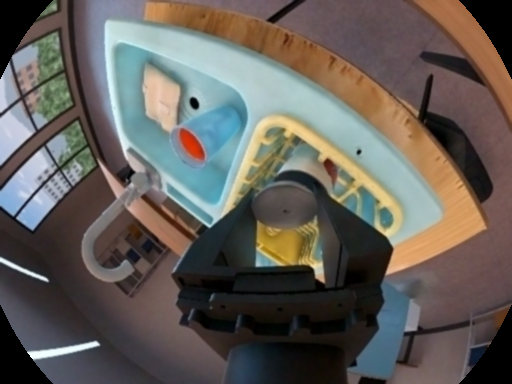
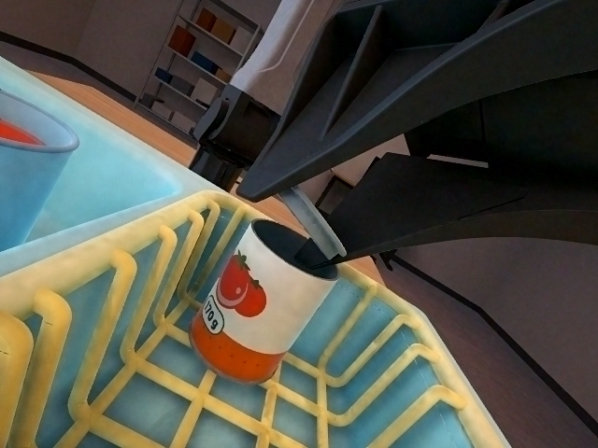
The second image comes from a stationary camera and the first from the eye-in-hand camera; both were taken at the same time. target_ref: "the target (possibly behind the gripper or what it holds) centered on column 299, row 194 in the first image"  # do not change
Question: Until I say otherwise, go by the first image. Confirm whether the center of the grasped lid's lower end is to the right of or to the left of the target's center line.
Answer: left
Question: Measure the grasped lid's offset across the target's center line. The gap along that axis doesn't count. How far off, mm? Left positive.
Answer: 6.6 mm
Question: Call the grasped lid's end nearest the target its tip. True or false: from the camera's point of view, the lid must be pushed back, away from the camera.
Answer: False
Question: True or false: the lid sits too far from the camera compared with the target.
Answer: True
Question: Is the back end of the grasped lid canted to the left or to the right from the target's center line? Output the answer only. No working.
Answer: right
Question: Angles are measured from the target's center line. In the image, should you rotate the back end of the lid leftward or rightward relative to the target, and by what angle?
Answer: Leftward, 23°
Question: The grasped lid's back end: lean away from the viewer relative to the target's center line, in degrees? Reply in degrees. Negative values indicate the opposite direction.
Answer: -8
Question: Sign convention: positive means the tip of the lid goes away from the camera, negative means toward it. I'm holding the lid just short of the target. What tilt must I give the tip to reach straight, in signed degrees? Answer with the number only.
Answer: -8
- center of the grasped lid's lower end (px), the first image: (284, 202)
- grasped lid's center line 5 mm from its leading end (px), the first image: (285, 208)
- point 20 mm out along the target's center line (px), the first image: (289, 213)
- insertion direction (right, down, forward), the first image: [0.48, -0.64, 0.60]
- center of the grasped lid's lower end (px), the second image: (297, 220)
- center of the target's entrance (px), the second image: (296, 248)
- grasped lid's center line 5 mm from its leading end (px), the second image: (307, 212)
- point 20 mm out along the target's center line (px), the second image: (321, 209)
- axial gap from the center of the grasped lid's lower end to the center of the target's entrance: 0.0117 m
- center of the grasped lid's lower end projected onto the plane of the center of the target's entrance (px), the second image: (283, 243)
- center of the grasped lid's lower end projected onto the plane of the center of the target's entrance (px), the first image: (290, 192)
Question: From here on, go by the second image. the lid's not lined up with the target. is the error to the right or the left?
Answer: to the left
